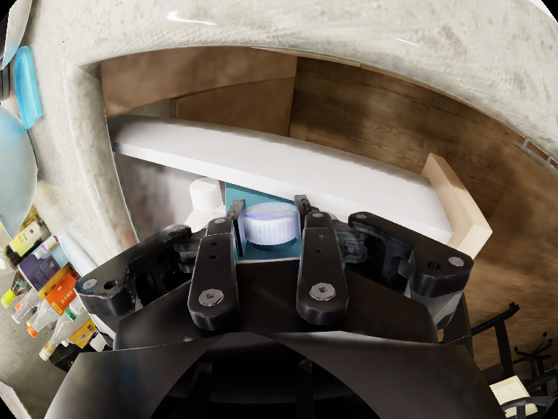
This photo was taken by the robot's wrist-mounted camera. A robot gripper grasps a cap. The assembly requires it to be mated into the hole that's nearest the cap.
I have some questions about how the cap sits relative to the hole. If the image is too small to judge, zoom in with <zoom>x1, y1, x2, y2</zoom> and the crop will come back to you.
<zoom>240, 190, 340, 290</zoom>
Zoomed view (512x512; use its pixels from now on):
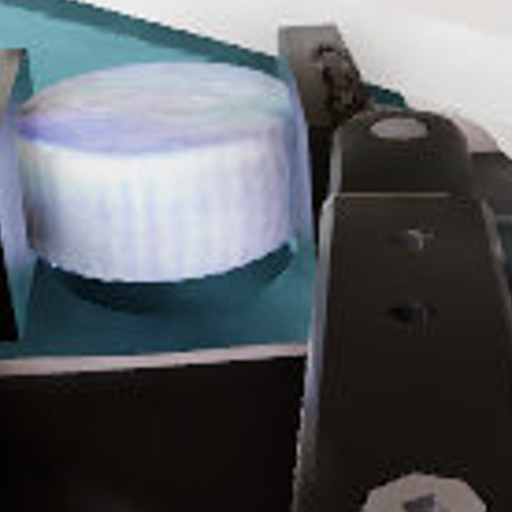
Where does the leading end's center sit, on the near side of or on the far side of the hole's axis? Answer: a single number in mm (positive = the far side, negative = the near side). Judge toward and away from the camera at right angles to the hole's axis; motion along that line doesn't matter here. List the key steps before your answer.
Leading end at x=163, y=217, hole at x=166, y=221
Gap along the axis ≈ 9.4 mm
Pushed straight in, it lands at x=164, y=276
Its miss has a component of 54.7 px to the near side
Scale that way ≈ 5.33 px/mm
Offset = 54.7 / 5.33 = 10.3 mm
Answer: -10.3
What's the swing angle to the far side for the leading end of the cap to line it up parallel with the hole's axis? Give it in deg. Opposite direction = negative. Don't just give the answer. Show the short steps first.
If it were straight, the cap would be seen about 50° from end-on
It's seen about 65° from end-on
Its rear end leans 65 - 50 = 15° to the far side, so its leading end points to the near side
Answer: 15
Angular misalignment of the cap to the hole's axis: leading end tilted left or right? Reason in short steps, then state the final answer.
Leading end at x=163, y=217
10 mm back along its center line: x=156, y=136
If it were straight, that would be at x=162, y=148
The difference has a component of 5.1 px left
At about 8.93 px/mm, that's 5.1 / 8.93 = 0.6 mm
Its rear end leans asin(0.6 / 10) = 3° that way, so its leading end points right
Answer: Right
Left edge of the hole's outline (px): x=31, y=223
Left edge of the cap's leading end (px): x=22, y=226
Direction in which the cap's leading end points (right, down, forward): [0.06, 0.94, 0.33]
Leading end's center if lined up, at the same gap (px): x=165, y=163
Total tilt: 16°
